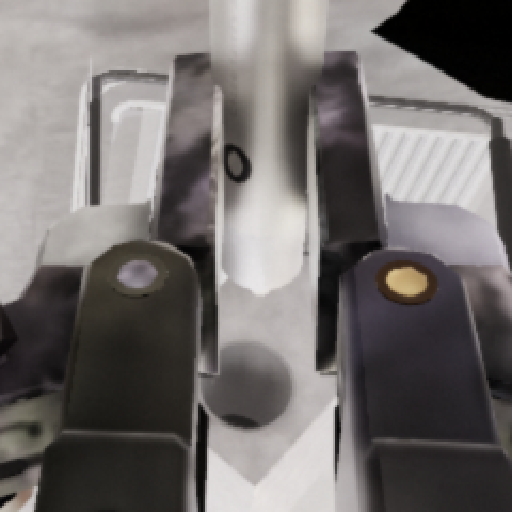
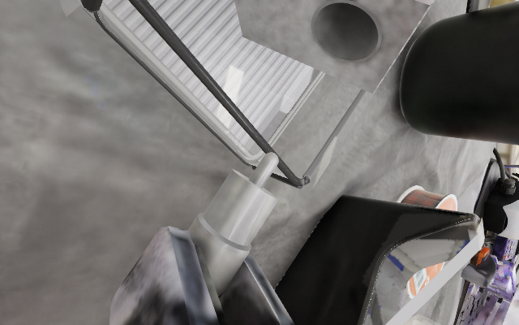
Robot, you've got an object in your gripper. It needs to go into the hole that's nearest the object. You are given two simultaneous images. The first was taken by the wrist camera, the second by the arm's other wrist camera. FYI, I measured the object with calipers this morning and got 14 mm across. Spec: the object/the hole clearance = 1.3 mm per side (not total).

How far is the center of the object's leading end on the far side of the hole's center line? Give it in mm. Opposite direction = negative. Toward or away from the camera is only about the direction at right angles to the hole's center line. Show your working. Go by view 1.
View 1: leading end at (260, 290), hole at (246, 384)
View 2: leading end at (275, 153), hole at (344, 34)
Let g be the gap along the axis, d the offset away from view 1's camera, and s the offset to the right in view 1
s ≈ -0.5 mm
In view 1 it looks 14.6 mm out along the axis: 0.43 g + 0.9 d = 14.6
In view 2 it looks 25.9 mm out along the axis: 0.74 g + 0.45 d - 0.5 s = 25.9
Solving: g = 35.0 mm, d = -0.5 mm
=> -0.5
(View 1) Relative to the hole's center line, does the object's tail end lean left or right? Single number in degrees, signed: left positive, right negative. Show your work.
Leading end at (260, 290)
50 mm back along its center line: (267, 42)
If it were straight, that would be at (298, 79)
The difference has a component of 37.2 px left
At about 8.39 px/mm, that's 37.2 / 8.39 = 4.4 mm
Its tail end leans asin(4.4 / 50) = 5° that way, so its leading end points right
=> 5
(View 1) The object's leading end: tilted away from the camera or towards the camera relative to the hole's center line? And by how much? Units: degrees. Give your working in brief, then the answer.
If it were straight, the object would be seen about 30° from end-on
It's seen about 37° from end-on
Its tail end leans 37 - 30 = 7° away from the camera, so its leading end points towards the camera
=> 7 degrees towards
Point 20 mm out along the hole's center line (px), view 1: (255, 333)
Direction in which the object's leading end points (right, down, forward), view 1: [0.07, 0.68, 0.73]
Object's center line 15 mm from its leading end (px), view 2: (238, 209)
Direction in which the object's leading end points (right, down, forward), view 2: [0.54, -0.84, 0.03]
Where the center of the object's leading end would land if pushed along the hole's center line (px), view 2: (346, 36)
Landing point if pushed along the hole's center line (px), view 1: (242, 387)
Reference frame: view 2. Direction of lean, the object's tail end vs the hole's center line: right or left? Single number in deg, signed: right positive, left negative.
-1
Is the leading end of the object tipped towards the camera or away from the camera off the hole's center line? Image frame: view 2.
Towards
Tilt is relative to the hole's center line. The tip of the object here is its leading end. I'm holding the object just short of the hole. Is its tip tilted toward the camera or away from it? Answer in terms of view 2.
Toward the camera.
